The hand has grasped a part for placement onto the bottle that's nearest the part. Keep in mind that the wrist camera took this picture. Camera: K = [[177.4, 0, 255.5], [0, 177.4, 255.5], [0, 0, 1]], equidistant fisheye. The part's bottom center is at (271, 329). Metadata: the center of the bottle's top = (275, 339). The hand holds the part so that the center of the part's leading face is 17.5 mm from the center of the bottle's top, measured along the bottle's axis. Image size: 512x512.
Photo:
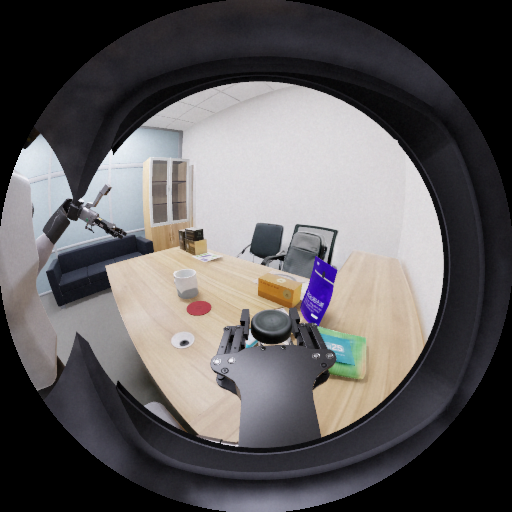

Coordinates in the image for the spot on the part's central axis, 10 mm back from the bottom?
(271, 322)
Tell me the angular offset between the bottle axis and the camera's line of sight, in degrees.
45°
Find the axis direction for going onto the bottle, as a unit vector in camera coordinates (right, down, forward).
[-0.01, 0.95, 0.31]
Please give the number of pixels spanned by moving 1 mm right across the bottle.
0.9
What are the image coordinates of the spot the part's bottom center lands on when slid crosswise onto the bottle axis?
(276, 327)
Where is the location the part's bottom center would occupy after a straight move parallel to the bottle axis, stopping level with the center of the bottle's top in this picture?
(270, 341)
